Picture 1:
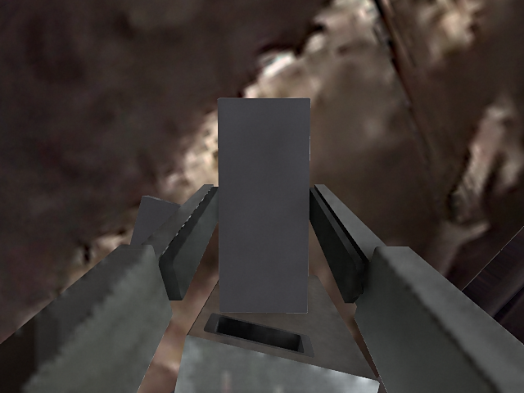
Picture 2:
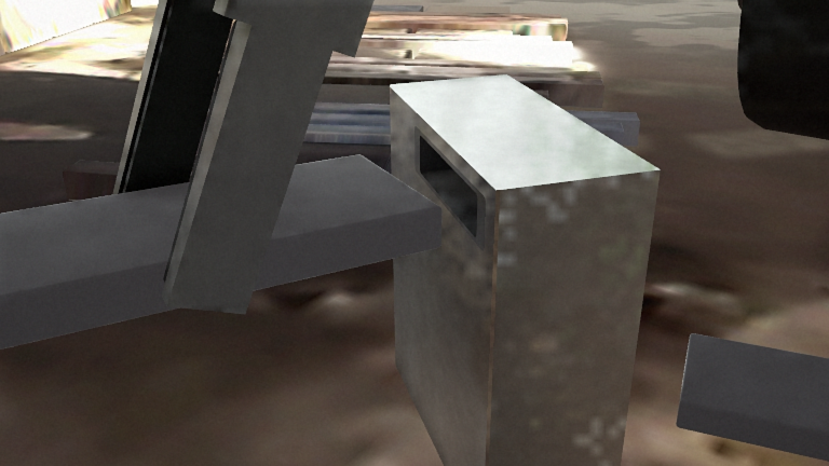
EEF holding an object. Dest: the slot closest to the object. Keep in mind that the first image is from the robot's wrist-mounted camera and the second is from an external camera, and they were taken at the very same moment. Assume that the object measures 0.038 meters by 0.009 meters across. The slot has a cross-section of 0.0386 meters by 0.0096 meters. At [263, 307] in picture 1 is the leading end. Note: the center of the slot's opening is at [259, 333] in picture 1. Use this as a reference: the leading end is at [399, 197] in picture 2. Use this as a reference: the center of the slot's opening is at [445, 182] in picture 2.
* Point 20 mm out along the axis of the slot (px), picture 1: [268, 289]
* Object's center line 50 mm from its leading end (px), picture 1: [263, 195]
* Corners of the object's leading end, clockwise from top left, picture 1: [223, 300], [303, 301], [308, 314], [218, 313]
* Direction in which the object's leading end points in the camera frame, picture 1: [0.00, 1.00, 0.05]
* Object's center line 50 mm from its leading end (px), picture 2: [163, 242]
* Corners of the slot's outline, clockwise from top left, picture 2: [419, 134], [477, 194], [476, 239], [419, 172]
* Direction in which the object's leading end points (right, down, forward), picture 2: [0.88, -0.19, 0.44]
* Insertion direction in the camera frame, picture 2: [0.96, -0.13, 0.26]
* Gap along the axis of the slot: 10.7 mm
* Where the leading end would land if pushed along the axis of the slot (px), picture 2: [446, 191]
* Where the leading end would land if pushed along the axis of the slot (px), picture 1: [258, 330]
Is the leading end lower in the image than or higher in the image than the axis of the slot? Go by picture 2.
Lower
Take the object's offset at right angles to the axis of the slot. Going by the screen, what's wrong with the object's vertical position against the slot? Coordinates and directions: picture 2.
It's low
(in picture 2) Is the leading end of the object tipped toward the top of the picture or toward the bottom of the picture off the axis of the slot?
Up
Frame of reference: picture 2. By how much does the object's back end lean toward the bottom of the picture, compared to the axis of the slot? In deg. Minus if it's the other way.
4
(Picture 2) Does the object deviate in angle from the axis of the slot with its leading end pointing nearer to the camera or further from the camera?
Further
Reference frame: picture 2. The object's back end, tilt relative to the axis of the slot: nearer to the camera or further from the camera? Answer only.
Nearer
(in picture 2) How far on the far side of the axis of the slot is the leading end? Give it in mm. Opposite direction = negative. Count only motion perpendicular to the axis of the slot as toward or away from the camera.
0.3
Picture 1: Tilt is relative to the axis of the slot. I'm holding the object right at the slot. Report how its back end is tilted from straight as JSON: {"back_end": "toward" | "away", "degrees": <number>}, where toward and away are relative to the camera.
{"back_end": "toward", "degrees": 3}
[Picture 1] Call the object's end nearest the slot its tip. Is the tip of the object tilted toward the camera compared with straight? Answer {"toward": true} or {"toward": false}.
{"toward": false}
